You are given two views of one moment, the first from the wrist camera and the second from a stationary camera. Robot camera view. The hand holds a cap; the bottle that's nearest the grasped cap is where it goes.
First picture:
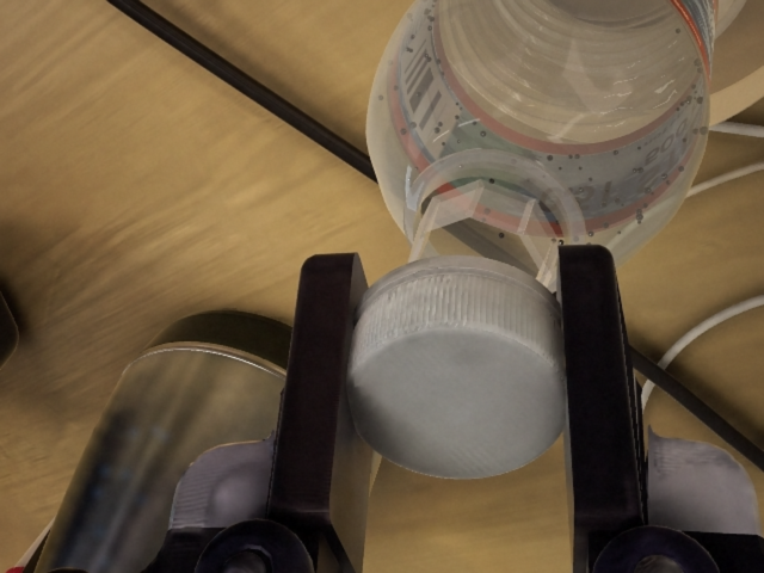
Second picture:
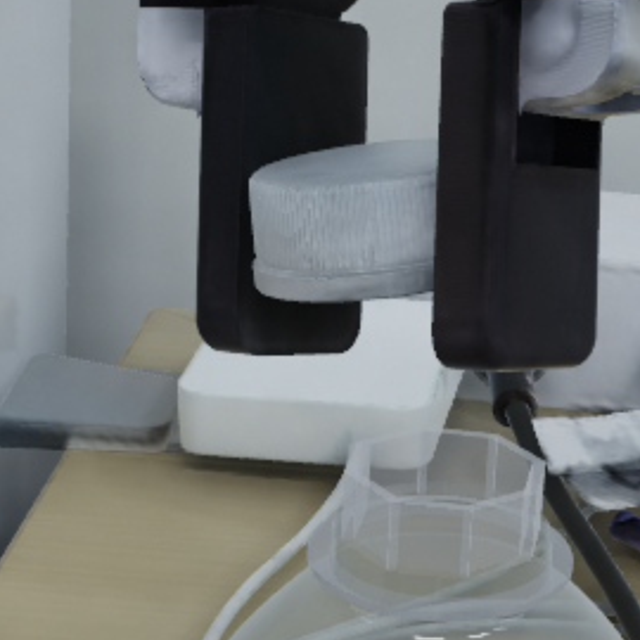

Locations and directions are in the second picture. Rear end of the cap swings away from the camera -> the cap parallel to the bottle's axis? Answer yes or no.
No
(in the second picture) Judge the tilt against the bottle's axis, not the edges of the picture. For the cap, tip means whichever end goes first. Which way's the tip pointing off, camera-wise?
Toward the camera.
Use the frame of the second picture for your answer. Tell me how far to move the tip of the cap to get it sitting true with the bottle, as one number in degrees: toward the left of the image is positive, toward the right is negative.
10°
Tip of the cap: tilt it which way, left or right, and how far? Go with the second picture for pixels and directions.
10° to the left
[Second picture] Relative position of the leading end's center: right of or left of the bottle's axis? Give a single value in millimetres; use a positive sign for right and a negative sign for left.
-8
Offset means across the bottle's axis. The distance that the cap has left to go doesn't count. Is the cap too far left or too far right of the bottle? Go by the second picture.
left
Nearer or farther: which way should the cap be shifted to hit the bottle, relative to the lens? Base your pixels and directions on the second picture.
Farther
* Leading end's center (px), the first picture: (458, 341)
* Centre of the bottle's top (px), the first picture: (476, 271)
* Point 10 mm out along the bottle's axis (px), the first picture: (461, 312)
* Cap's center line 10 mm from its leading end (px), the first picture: (456, 397)
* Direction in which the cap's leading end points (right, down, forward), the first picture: [0.10, -0.63, 0.77]
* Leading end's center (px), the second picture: (388, 270)
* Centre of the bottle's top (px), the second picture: (446, 466)
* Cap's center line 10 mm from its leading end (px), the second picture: (377, 179)
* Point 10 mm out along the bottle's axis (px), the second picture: (451, 385)
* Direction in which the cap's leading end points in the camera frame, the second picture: [0.10, 0.97, 0.23]
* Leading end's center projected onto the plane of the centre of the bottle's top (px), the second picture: (378, 479)
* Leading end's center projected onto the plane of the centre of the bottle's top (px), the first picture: (498, 232)
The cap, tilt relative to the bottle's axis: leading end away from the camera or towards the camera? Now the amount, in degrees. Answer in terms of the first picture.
Away, 3 deg
